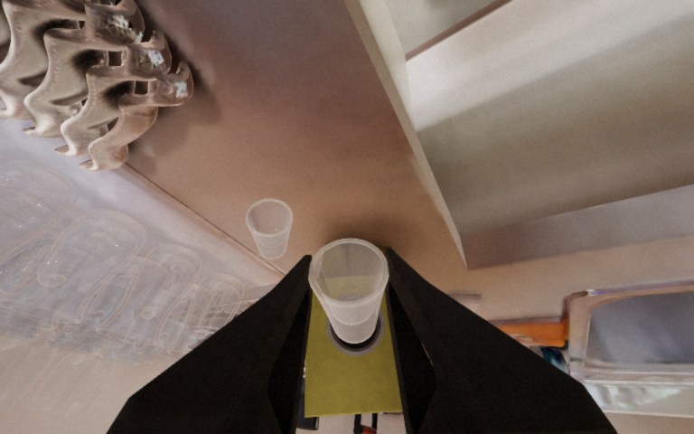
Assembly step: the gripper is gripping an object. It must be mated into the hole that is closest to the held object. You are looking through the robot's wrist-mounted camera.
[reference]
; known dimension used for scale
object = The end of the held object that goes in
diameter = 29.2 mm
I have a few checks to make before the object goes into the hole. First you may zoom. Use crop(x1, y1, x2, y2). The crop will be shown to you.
crop(270, 230, 440, 400)
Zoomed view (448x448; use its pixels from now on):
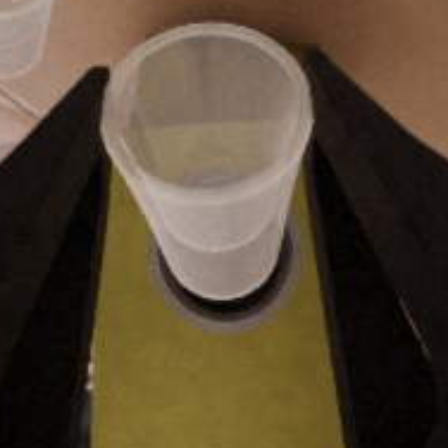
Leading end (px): (222, 240)
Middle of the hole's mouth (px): (224, 245)
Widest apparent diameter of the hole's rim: 146 px
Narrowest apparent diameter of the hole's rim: 134 px
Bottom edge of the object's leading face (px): (221, 301)
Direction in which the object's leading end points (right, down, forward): [0.07, 0.72, 0.69]

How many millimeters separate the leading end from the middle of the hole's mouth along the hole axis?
Can't tell exactly when looking along the axis: about 8 to 25 mm. A side view would settle it.
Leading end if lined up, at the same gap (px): (224, 243)
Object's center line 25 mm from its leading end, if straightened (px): (220, 234)
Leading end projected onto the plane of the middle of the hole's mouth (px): (222, 242)

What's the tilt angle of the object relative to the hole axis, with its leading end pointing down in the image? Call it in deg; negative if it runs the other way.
21

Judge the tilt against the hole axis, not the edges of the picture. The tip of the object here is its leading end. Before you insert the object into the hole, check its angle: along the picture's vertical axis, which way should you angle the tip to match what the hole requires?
Up

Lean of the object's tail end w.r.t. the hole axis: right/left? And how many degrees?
2 degrees left

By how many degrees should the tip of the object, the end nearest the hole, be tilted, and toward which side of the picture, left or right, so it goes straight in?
2° to the left

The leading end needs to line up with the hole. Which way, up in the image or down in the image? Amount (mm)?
0.6 mm down

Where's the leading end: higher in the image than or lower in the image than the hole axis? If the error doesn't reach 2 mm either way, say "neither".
neither
